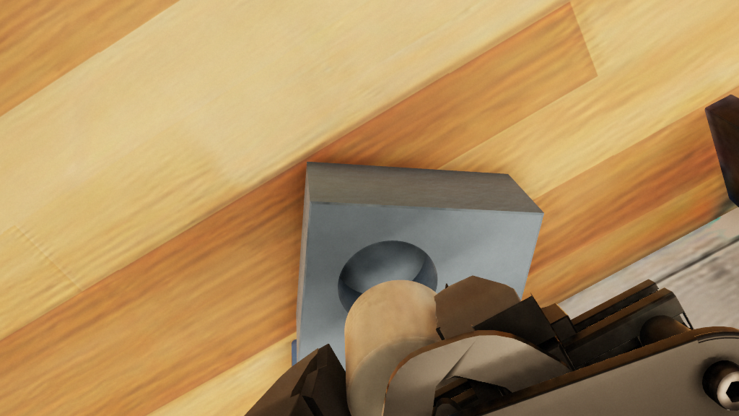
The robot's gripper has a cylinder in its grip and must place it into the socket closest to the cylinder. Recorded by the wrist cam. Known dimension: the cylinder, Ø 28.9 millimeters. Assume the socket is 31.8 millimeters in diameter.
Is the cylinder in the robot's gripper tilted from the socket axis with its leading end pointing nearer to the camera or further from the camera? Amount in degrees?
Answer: further, 9°

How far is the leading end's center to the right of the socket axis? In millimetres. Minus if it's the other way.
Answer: -1

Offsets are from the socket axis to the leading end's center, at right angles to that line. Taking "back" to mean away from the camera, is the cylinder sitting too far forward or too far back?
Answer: too far forward

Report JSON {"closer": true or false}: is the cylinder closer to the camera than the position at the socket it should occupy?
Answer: {"closer": true}

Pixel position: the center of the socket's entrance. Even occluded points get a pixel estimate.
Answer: (388, 285)

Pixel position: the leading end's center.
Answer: (398, 327)

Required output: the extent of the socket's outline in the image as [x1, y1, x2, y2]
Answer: [337, 240, 437, 326]

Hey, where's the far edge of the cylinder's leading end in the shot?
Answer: (410, 372)

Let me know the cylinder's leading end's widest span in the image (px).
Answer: 107 px

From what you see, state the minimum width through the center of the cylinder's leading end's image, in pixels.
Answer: 95 px

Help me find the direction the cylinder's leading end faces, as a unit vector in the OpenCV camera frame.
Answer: [-0.06, -0.29, 0.95]

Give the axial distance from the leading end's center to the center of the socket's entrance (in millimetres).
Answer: 27 mm

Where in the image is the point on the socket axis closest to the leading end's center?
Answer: (403, 338)

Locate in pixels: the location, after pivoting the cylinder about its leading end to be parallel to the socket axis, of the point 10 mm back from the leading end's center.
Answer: (404, 351)

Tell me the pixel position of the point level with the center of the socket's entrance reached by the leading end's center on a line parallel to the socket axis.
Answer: (383, 274)
